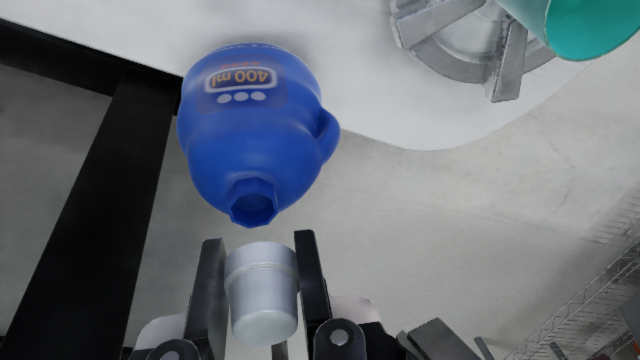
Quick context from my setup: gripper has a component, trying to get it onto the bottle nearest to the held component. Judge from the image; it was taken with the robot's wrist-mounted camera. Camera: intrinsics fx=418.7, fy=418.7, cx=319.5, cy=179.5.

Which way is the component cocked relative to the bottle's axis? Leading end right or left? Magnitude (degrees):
0 degrees
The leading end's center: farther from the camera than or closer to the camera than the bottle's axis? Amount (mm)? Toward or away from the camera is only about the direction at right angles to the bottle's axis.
0 mm
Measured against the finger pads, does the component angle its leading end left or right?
left
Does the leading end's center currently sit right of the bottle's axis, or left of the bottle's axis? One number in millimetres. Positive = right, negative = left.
2
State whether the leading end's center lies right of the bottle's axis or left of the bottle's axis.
right
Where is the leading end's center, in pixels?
(261, 265)
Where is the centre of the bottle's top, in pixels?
(252, 210)
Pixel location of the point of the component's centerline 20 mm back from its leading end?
(265, 319)
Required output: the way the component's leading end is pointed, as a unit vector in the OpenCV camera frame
[-0.15, -0.65, 0.75]
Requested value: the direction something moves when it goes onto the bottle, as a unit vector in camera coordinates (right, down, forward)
[-0.15, -0.62, 0.77]
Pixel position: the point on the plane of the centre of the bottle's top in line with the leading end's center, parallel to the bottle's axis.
(258, 210)
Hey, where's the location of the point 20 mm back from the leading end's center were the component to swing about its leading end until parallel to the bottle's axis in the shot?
(264, 318)
